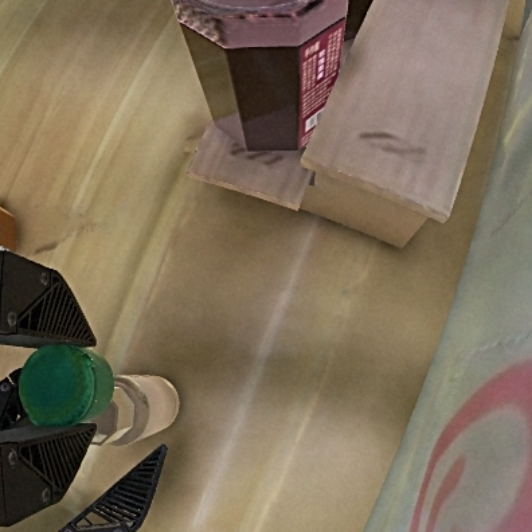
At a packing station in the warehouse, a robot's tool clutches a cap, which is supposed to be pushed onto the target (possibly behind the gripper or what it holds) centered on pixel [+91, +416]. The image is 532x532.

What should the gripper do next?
Move the cap 15 mm toward the bottom of the picture. Then push it straight on.
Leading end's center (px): (80, 384)
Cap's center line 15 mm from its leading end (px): (65, 385)
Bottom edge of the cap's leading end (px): (85, 421)
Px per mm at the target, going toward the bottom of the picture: 2.2
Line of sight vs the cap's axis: 26 degrees
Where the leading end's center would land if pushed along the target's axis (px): (85, 384)
